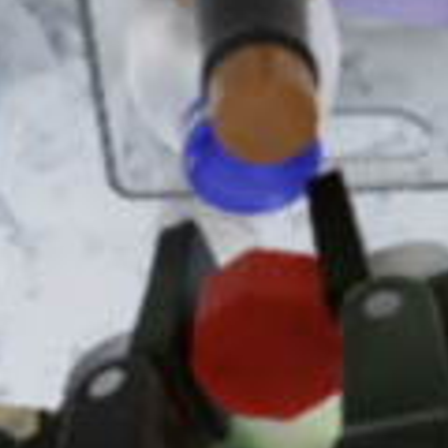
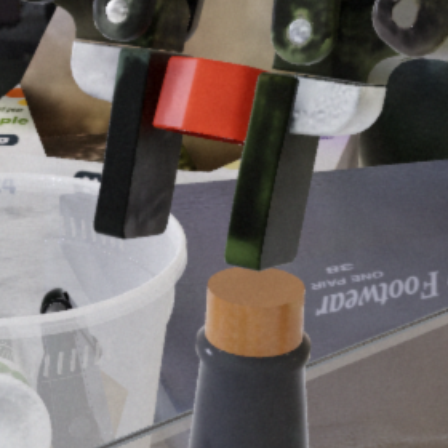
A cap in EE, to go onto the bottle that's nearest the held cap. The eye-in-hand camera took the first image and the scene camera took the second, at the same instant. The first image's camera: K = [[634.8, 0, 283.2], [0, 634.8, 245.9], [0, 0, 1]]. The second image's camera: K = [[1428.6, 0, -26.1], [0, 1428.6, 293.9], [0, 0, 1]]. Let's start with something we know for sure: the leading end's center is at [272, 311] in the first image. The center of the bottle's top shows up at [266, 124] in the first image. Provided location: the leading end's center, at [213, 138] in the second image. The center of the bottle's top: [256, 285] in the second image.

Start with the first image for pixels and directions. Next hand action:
Swing the cap's tail end 5° to the right and 23° further from the camera, pivoting on its leading end. Move the cap 4.1 mm to the right and 11.1 mm nearer to the camera. Then guide it straight on.
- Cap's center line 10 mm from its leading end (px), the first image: [271, 347]
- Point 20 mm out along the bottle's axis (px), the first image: [279, 198]
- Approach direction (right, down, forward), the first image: [-0.13, -0.74, 0.65]
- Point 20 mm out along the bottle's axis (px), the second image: [260, 196]
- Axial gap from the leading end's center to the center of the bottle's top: 34.6 mm
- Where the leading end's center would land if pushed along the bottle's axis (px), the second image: [207, 296]
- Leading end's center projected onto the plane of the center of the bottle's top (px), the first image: [252, 171]
